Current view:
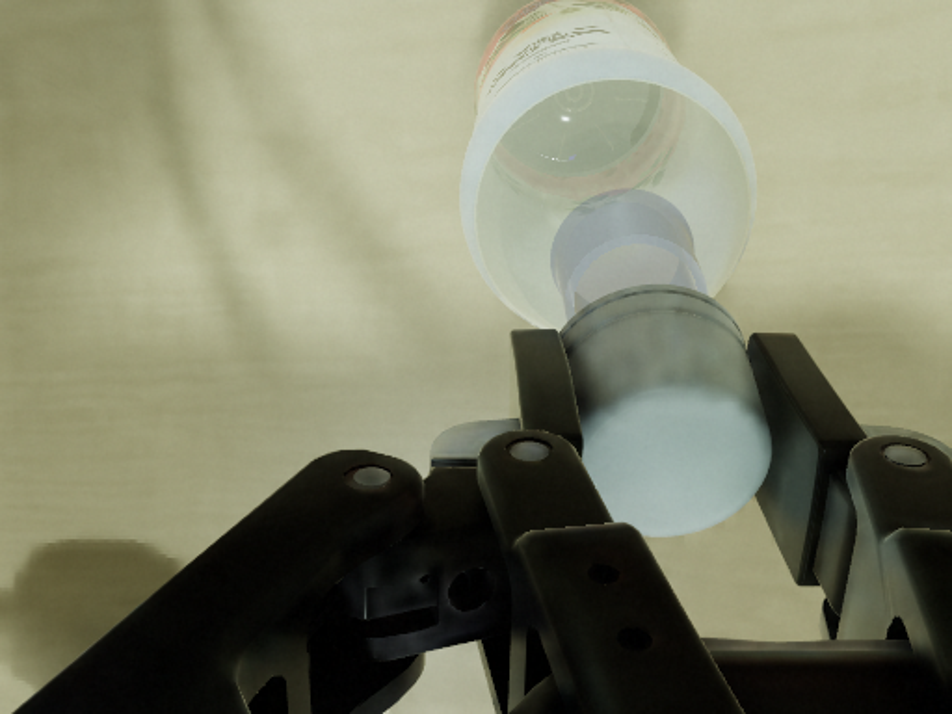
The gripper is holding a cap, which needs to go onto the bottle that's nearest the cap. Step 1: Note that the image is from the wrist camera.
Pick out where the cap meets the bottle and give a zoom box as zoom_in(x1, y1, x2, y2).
zoom_in(500, 120, 880, 500)
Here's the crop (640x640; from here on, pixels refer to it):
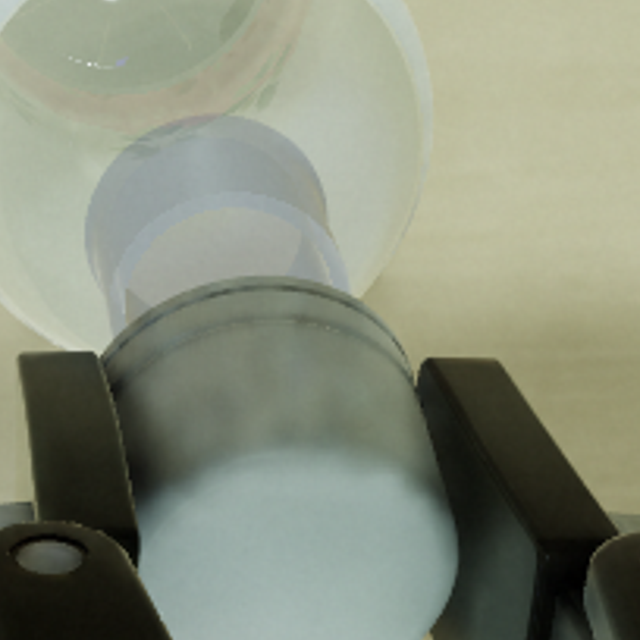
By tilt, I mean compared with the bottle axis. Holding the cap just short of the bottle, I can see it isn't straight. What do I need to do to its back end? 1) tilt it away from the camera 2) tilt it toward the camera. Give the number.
2
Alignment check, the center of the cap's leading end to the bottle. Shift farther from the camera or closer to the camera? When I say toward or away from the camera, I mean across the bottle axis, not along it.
closer
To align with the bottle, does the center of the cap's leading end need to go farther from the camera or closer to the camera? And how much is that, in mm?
2.9 mm closer
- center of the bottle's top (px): (230, 307)
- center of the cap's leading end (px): (243, 411)
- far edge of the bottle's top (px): (260, 413)
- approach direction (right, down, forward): [0.03, -0.41, 0.91]
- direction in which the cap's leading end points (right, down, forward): [-0.01, -0.59, 0.81]
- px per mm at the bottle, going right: 9.8
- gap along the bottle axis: 18.6 mm
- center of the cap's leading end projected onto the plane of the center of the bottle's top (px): (223, 336)
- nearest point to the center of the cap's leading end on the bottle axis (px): (251, 380)
